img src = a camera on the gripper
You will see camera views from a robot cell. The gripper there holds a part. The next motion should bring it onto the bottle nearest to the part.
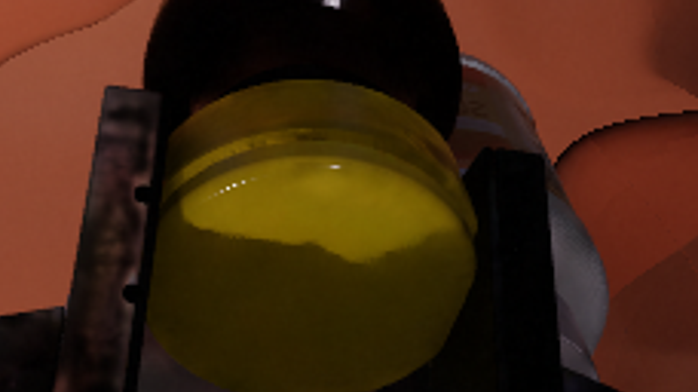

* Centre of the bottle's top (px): (305, 175)
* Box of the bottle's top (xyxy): [186, 63, 424, 273]
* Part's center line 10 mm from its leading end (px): (307, 272)
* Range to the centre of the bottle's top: 12.9 cm
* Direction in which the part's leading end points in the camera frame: [-0.05, -0.67, 0.74]
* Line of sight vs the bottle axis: 29 degrees
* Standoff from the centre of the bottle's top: 10 mm
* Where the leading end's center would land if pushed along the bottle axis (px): (302, 178)

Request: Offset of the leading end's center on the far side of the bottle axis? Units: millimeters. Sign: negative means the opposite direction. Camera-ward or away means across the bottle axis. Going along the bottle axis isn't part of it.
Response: 0

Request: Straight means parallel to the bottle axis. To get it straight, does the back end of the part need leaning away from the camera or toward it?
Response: Toward the camera

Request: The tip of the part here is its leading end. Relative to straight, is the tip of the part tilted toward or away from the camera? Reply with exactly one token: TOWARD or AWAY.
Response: TOWARD
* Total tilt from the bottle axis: 9 degrees
